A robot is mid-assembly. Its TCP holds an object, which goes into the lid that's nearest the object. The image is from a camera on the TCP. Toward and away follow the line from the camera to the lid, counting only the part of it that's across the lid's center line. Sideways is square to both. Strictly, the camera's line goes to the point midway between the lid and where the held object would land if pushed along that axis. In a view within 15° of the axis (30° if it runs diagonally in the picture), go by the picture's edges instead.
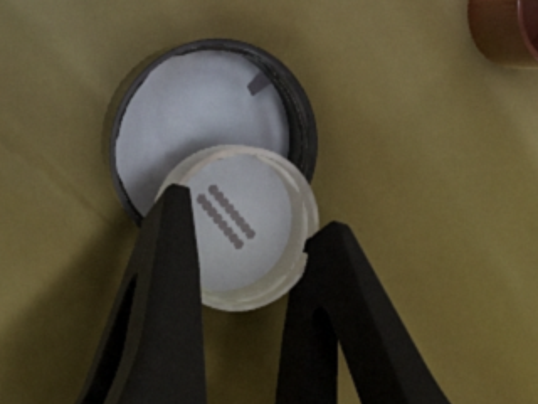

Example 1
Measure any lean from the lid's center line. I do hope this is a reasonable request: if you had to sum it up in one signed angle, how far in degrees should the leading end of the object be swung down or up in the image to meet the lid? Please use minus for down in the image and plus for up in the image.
+4.1°
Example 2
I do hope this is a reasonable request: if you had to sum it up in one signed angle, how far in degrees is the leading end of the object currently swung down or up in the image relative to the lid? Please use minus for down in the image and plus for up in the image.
-4.1°
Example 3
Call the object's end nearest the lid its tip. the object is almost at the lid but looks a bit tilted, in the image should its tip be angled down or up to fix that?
its tip should be angled up.
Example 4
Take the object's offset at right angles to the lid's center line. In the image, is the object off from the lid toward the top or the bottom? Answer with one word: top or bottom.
bottom
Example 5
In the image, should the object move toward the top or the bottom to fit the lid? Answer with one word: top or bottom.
top
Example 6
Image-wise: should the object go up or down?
Up
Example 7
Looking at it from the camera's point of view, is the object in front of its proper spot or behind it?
behind
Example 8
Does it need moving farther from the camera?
No.
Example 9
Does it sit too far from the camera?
Yes.
